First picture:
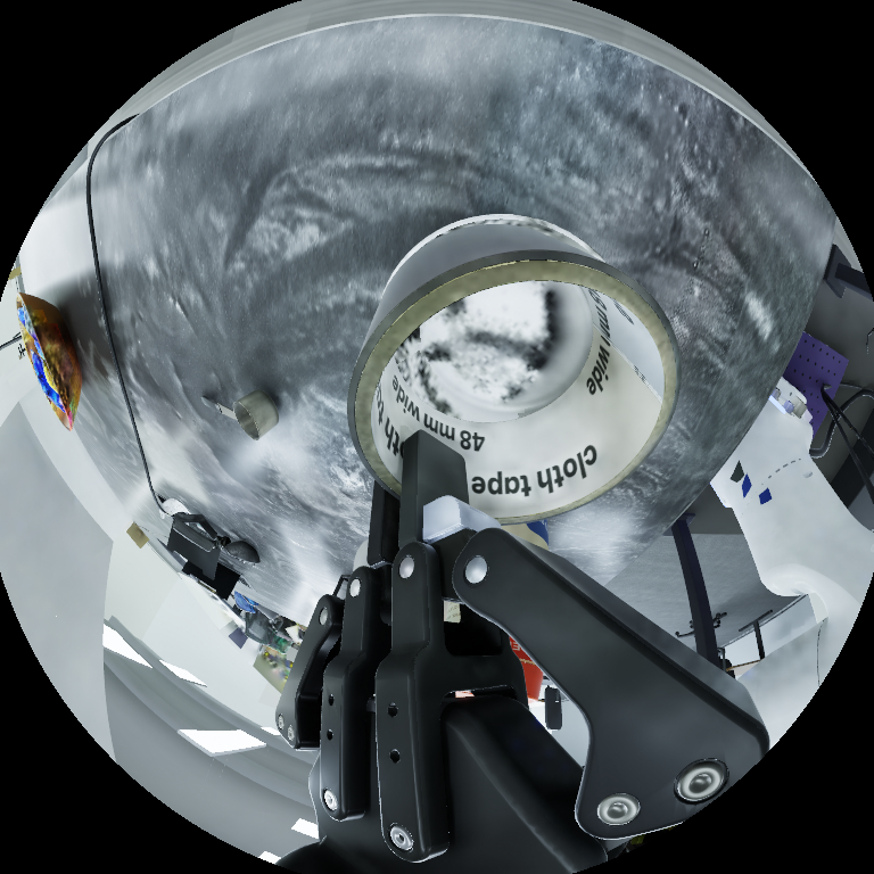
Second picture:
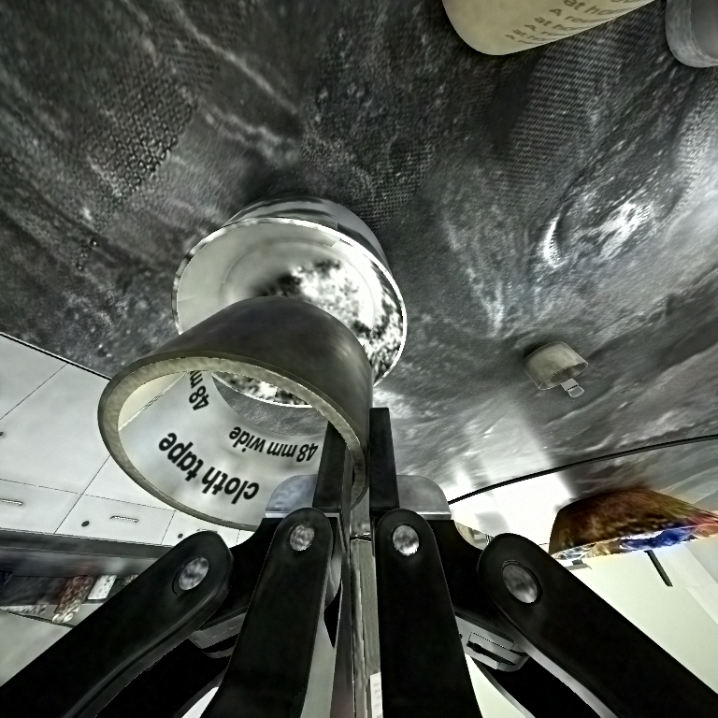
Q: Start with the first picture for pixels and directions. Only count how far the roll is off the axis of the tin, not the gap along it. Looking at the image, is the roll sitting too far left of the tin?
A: Yes

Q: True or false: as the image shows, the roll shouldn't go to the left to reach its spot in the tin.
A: True

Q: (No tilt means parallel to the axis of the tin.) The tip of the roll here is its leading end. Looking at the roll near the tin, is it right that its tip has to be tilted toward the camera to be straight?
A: No

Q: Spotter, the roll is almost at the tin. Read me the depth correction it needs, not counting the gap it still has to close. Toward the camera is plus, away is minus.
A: -11.1 mm

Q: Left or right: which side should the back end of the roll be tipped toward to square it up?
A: Left

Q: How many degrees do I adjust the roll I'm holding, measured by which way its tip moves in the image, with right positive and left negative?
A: 14°
